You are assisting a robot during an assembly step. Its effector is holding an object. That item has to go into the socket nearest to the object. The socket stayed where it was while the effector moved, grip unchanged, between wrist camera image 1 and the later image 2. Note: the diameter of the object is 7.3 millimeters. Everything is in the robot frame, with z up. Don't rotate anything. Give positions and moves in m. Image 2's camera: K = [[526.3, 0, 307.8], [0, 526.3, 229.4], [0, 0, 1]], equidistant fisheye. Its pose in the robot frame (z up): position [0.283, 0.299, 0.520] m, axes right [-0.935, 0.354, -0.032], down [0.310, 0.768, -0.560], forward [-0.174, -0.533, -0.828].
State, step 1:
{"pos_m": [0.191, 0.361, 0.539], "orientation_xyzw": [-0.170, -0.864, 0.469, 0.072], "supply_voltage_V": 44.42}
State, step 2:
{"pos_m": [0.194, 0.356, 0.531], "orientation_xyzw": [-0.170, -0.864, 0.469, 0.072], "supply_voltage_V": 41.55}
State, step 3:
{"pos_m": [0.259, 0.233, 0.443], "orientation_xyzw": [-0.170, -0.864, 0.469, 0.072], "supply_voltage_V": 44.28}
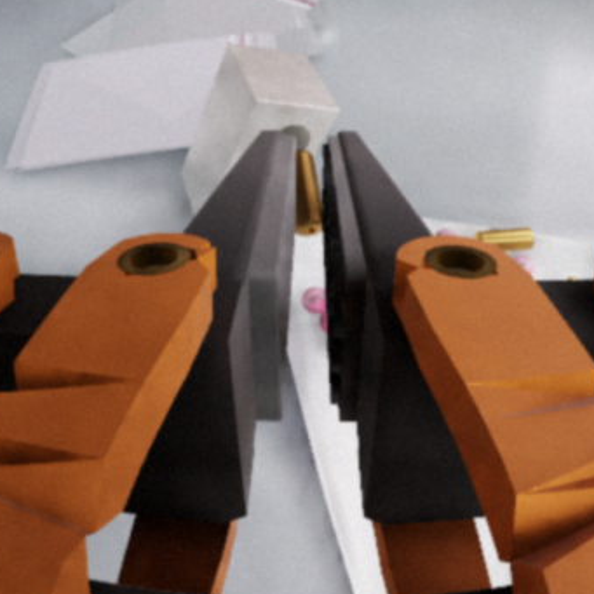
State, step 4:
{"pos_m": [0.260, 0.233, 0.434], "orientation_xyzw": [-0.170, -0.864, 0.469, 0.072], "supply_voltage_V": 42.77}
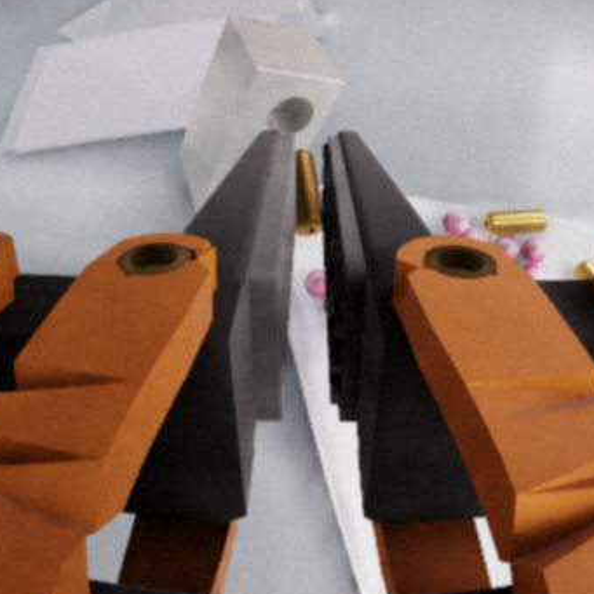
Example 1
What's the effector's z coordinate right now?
0.434 m

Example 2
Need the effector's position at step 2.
[0.194, 0.356, 0.531]

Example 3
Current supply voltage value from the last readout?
42.77 V
